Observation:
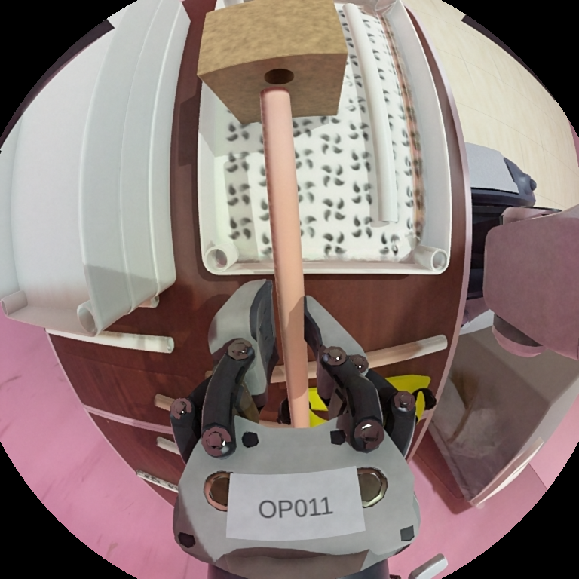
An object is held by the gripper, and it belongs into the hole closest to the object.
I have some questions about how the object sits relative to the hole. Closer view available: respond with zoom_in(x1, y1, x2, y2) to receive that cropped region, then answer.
zoom_in(190, 20, 340, 170)
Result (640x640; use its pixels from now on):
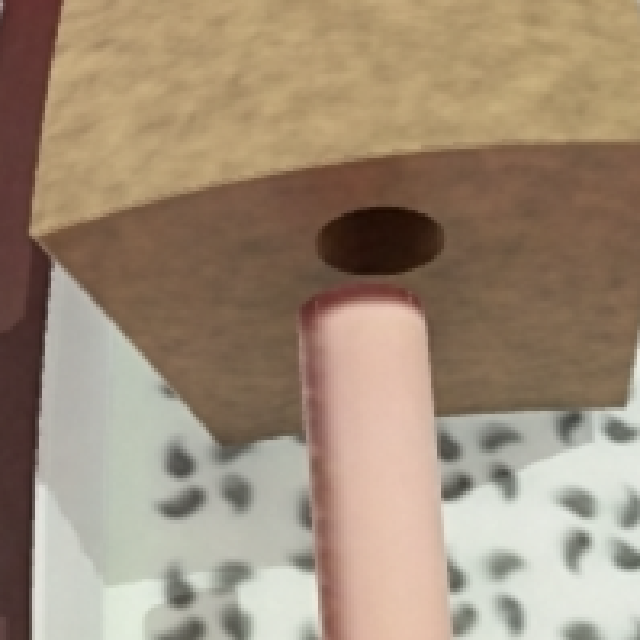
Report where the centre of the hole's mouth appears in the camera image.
(380, 242)
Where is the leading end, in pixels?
(360, 312)
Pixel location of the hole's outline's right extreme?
(446, 240)
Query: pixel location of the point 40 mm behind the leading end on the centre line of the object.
(383, 599)
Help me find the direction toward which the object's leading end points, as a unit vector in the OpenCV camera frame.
[-0.07, -0.93, -0.36]
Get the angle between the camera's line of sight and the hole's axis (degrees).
52°
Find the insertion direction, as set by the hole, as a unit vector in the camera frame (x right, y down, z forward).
[-0.06, -0.96, -0.28]
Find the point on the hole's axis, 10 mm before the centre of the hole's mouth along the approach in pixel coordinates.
(384, 299)
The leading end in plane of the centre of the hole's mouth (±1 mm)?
no
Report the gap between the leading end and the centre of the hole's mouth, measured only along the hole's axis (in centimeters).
1.16 cm
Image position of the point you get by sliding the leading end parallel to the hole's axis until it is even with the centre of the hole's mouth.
(356, 245)
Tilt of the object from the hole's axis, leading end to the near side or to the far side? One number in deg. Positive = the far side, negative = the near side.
-5
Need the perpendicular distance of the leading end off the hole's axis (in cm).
0.29 cm
